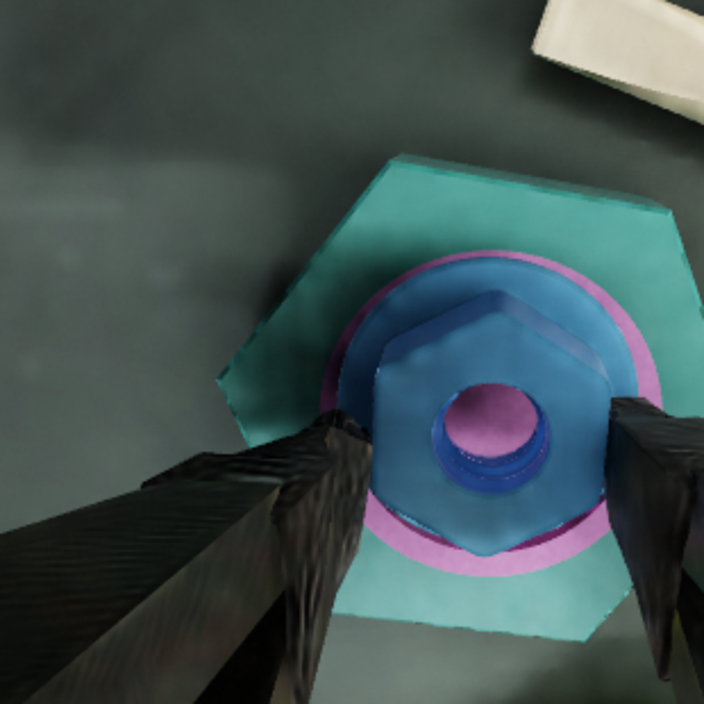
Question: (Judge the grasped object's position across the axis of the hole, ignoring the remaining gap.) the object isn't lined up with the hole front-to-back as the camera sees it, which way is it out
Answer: forward, toward the camera

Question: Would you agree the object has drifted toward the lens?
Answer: Yes

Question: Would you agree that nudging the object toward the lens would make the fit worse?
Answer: Yes
